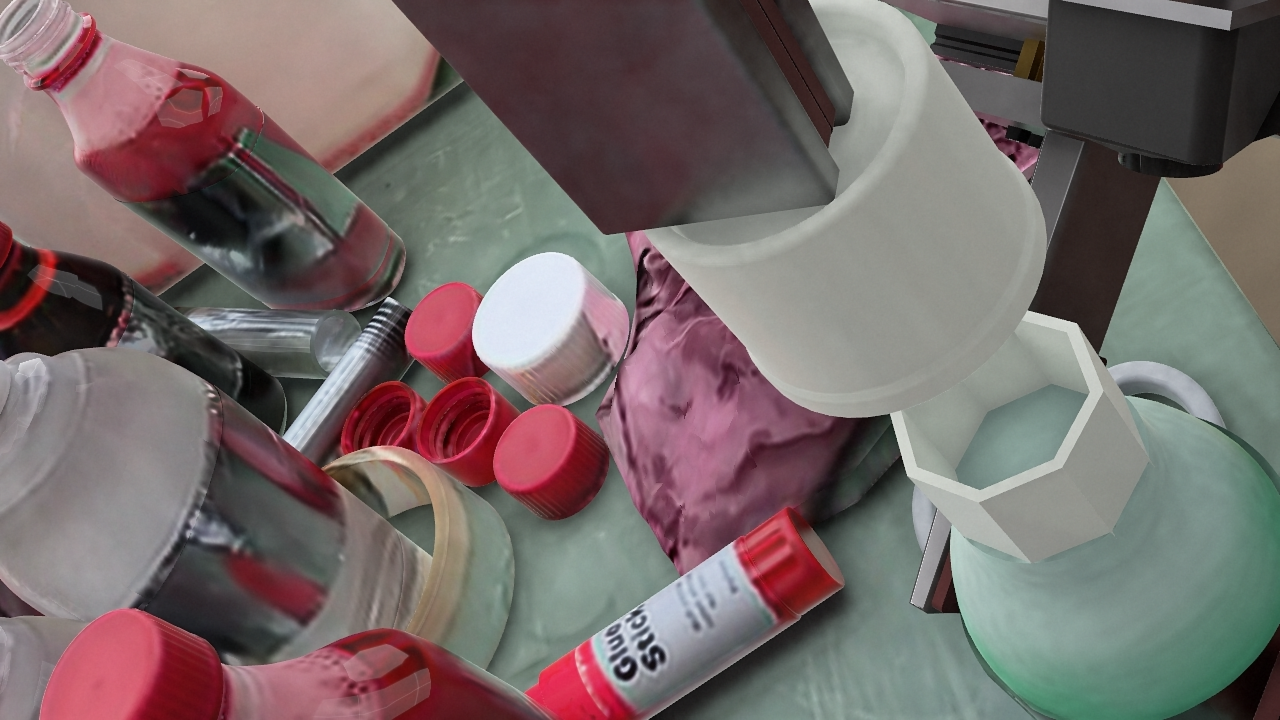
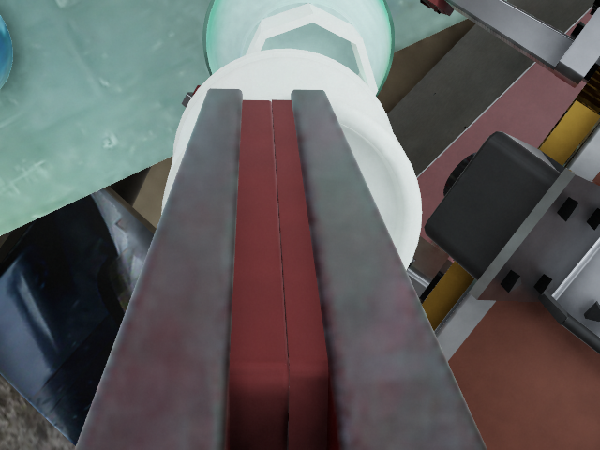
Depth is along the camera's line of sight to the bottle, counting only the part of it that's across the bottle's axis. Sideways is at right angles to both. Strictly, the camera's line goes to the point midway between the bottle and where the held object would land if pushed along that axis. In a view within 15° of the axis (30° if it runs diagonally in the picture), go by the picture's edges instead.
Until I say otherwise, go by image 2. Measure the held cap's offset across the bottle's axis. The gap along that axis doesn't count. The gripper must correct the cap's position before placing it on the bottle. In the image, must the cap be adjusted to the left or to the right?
To the right
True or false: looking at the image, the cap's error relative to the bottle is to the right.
False
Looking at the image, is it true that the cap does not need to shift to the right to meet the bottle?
No
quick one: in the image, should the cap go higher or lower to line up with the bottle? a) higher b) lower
a
